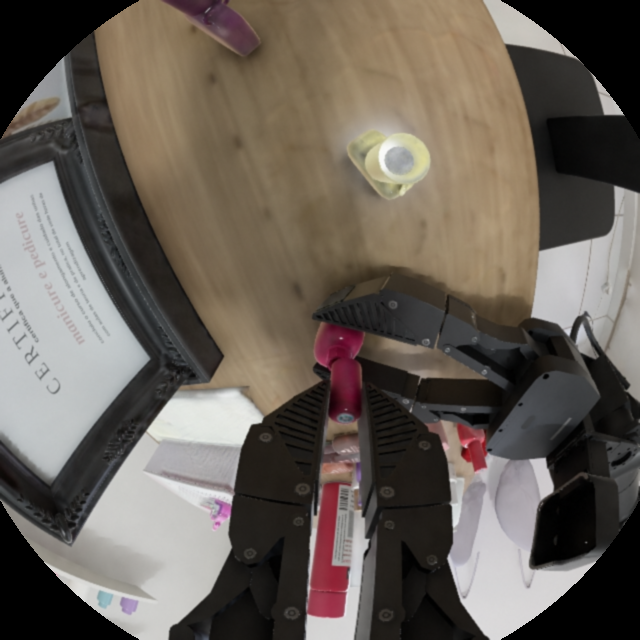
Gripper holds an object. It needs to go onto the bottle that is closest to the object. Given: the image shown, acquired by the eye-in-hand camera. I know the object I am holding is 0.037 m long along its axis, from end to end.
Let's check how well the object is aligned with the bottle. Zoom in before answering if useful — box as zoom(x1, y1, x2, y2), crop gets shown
zoom(270, 330, 380, 440)
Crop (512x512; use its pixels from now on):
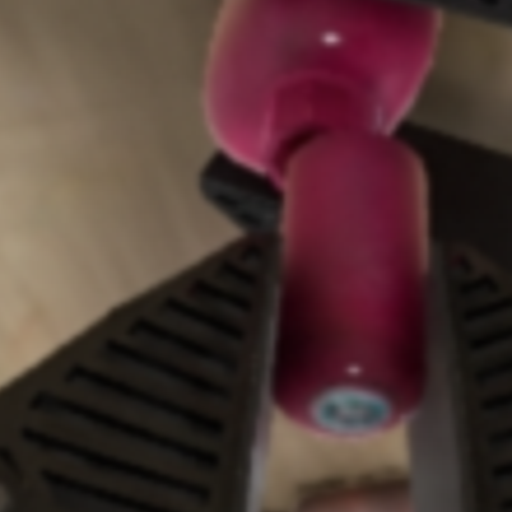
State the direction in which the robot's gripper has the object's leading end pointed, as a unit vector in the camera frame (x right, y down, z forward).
[0.10, -0.56, 0.82]
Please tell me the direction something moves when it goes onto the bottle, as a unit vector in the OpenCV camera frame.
[0.11, -0.55, 0.83]
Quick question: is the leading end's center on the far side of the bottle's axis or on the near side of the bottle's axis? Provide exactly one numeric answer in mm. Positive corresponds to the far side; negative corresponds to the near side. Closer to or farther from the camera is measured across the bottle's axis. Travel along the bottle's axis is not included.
0.7
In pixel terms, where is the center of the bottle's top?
(311, 161)
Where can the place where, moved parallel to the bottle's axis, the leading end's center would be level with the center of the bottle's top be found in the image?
(355, 167)
